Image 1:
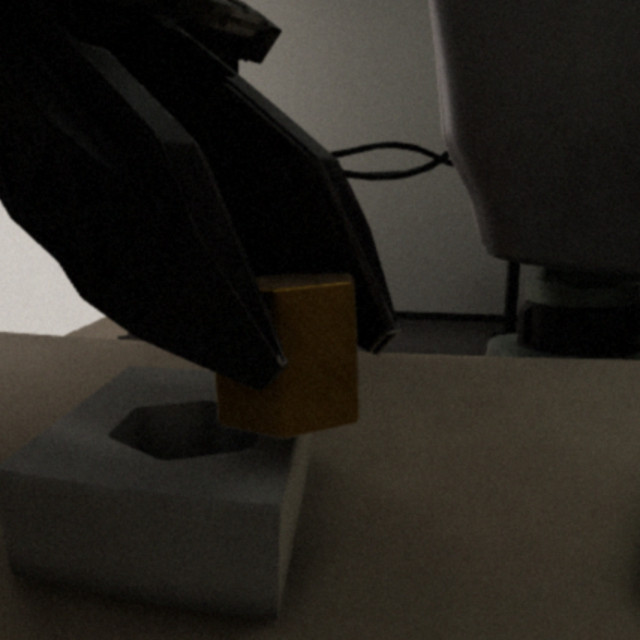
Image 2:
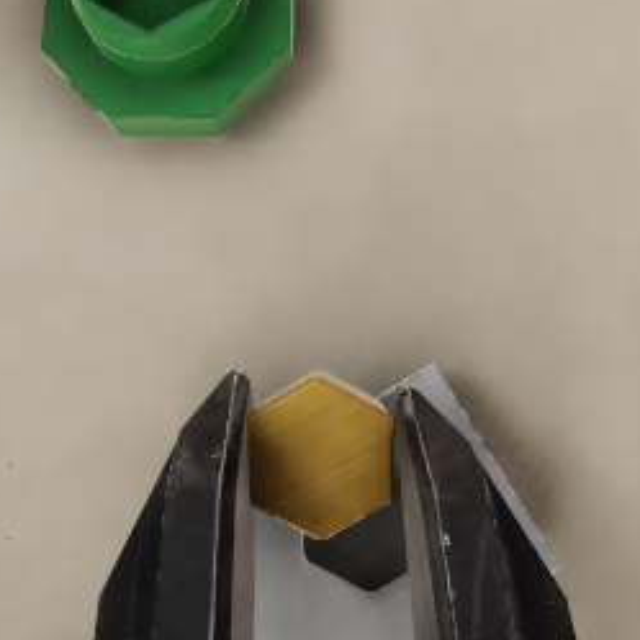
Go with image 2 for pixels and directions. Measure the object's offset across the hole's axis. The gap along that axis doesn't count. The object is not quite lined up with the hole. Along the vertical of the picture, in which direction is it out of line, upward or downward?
Upward
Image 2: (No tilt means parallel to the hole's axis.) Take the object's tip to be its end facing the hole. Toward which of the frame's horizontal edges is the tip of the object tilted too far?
Toward the top edge
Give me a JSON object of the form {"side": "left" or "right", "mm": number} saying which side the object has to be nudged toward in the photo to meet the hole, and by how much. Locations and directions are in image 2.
{"side": "right", "mm": 8.0}
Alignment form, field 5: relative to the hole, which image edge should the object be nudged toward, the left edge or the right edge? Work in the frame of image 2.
Right edge
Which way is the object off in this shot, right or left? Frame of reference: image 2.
It's off to the left.
